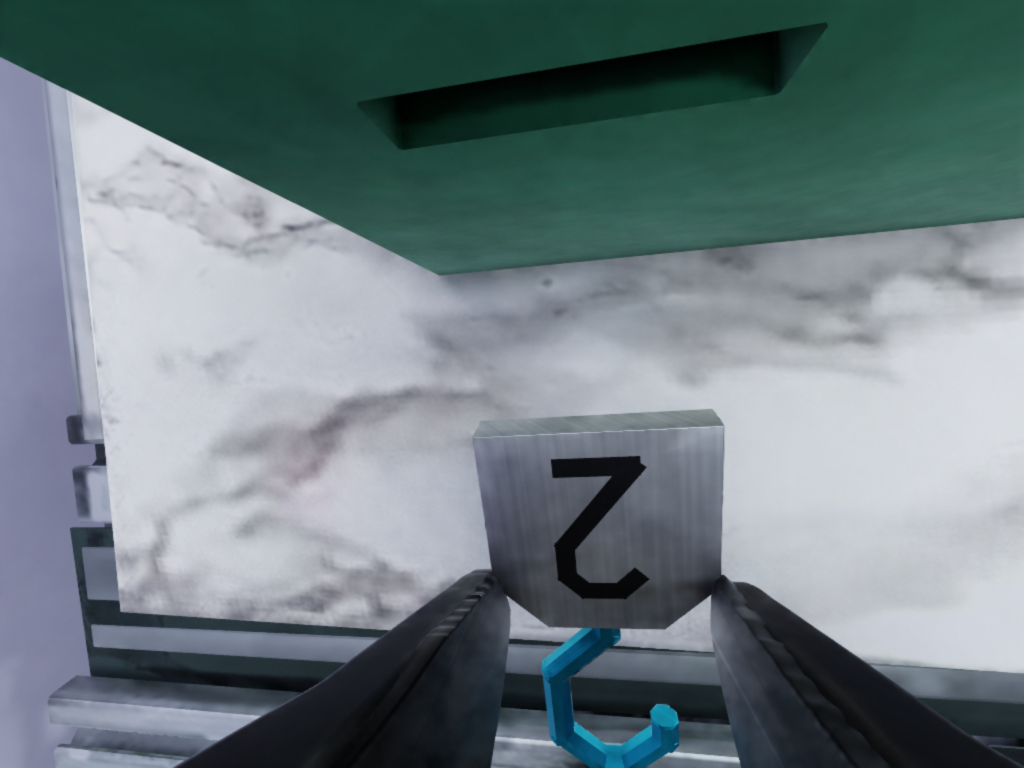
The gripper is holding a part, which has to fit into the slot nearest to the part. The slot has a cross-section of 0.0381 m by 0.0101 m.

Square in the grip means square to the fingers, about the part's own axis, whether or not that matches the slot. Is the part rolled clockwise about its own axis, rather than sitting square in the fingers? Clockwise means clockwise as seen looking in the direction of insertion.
yes
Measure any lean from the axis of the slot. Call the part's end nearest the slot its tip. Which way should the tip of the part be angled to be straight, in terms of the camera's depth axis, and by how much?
Away from the camera, 15°
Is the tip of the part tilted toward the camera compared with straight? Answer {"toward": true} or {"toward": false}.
{"toward": true}
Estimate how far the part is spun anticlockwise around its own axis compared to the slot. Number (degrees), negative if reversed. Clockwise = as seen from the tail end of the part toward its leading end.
-1
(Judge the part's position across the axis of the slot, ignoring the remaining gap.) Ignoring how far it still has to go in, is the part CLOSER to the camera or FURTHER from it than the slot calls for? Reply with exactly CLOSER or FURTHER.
FURTHER
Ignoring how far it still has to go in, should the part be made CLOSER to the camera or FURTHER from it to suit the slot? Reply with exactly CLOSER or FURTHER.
CLOSER
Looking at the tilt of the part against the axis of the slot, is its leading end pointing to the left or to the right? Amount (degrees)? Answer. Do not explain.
0 degrees
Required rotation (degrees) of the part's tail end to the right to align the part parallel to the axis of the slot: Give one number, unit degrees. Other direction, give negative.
0
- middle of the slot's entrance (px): (574, 98)
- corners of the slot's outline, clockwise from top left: (353, 102), (831, 21), (778, 94), (400, 150)
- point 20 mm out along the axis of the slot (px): (587, 317)
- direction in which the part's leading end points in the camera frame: [-0.11, -0.95, -0.30]
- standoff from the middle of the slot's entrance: 33.1 mm
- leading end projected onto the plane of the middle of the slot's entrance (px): (579, 183)
